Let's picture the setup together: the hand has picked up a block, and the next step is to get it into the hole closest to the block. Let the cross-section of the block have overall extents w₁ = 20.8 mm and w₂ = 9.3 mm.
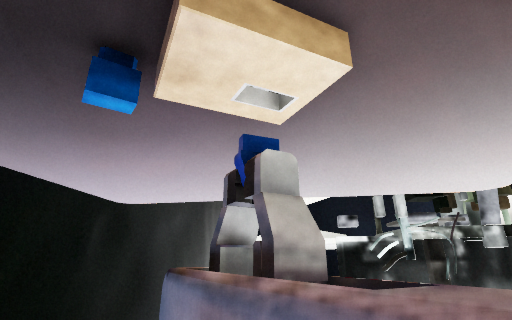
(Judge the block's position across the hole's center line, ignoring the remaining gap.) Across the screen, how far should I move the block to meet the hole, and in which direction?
3.0 mm to the right

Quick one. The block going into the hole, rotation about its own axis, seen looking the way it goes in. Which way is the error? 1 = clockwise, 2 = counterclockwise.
2
